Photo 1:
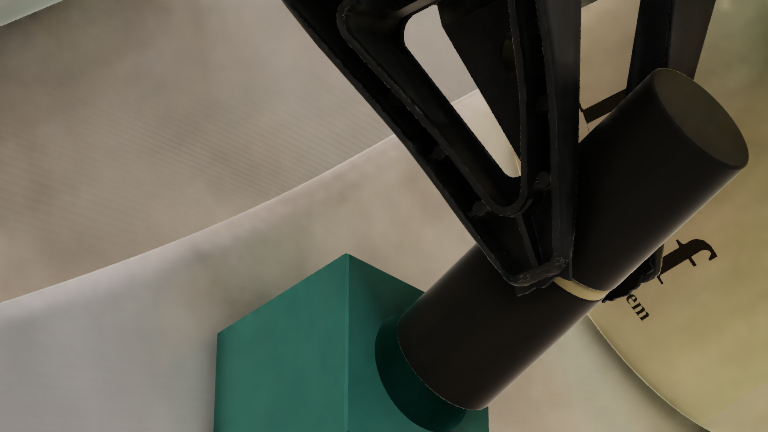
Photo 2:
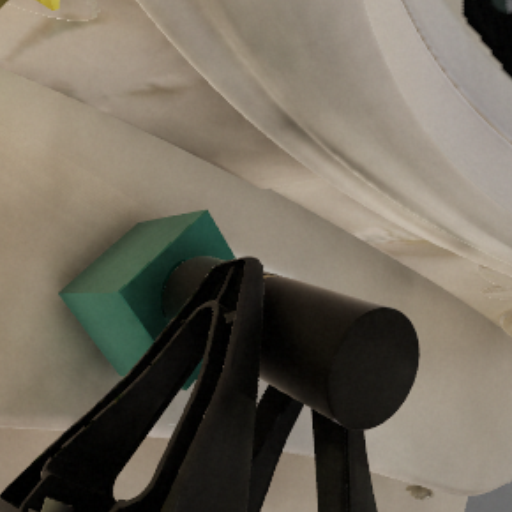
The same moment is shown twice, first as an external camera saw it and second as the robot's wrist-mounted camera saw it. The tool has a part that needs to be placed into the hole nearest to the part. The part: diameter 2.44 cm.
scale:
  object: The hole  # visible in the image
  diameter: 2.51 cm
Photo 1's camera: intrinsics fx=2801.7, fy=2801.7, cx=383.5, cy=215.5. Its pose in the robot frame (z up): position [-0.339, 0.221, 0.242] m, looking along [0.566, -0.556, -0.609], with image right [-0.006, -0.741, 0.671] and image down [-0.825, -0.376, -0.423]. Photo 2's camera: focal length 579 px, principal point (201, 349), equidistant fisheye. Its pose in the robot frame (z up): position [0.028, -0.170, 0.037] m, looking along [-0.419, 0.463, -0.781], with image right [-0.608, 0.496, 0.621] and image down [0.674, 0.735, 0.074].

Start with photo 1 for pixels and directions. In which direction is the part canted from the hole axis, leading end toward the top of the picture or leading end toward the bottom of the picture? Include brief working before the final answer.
Leading end at (443, 361)
50 mm back along its center line: (613, 199)
If it were straight, that would be at (628, 255)
The difference has a component of 56.3 px toward the top of the picture
At about 5.38 px/mm, that's 56.3 / 5.38 = 10.5 mm
Its rear end leans asin(10.5 / 50) = 12° that way, so its leading end points toward the bottom of the picture
So: down
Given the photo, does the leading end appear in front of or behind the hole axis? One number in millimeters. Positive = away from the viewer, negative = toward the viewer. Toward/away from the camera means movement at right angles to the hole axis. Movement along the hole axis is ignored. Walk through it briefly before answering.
Photo 1: leading end at (443, 361), hole at (422, 372)
Photo 2: leading end at (200, 297), hole at (195, 298)
Let g be the gap along the axis, d the offset away from photo 1's camera, and s the offset downward in photo 1
s ≈ 0.2 mm
In photo 1 it looks 4.7 mm out along the axis: 0.78 g + 0.62 d = 4.7
In photo 2 it looks 1.5 mm out along the axis: 0.61 g - 0.78 d + 0.12 s = 1.5
Solving: g = 4.6 mm, d = 1.7 mm
So: 1.7
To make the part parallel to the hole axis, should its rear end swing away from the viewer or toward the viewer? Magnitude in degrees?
toward, 9 degrees
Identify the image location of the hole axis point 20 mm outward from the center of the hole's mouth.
(493, 332)
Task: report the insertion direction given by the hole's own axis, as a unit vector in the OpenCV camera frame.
[-0.67, 0.42, 0.61]
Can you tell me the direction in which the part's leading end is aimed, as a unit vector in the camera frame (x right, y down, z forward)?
[-0.63, 0.63, 0.45]
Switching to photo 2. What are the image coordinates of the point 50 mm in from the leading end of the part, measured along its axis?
(302, 339)
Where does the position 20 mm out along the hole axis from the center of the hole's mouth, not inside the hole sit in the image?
(240, 299)
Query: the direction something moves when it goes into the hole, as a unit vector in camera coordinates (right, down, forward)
[-0.62, -0.07, 0.78]
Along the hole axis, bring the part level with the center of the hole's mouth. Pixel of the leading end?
(190, 297)
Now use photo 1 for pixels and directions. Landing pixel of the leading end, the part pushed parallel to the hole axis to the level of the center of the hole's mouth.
(427, 370)
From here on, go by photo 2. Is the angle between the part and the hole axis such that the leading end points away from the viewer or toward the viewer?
away
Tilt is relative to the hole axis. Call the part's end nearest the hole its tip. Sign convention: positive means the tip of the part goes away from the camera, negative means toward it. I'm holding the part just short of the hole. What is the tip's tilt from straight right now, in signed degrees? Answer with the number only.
11
